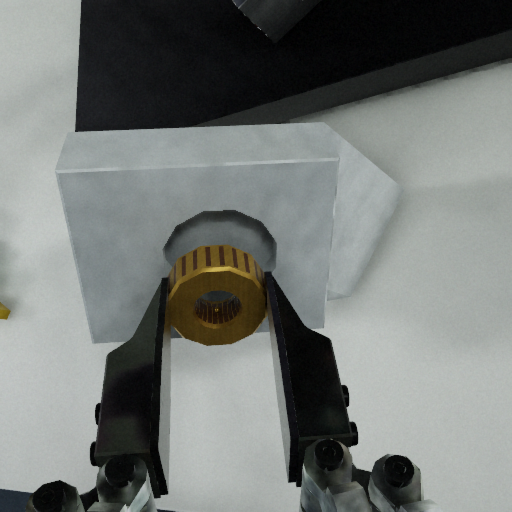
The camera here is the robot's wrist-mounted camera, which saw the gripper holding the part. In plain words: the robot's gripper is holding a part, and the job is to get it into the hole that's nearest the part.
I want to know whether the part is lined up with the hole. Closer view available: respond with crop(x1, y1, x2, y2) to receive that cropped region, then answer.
crop(110, 160, 320, 370)
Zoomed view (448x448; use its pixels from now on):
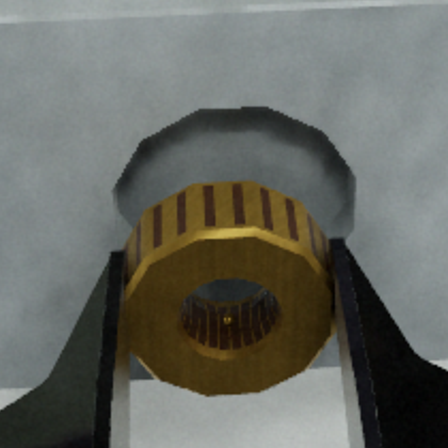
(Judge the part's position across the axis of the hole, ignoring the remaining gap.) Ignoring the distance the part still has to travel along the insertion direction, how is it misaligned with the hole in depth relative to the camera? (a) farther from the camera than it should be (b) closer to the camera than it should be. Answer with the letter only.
a
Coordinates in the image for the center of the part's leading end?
(226, 263)
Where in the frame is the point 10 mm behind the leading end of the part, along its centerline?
(229, 309)
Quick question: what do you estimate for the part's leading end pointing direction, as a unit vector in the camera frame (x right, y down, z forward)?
[-0.09, -0.57, 0.81]
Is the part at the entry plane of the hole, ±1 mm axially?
no
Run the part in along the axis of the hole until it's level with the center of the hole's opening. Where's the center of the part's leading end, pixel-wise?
(224, 240)
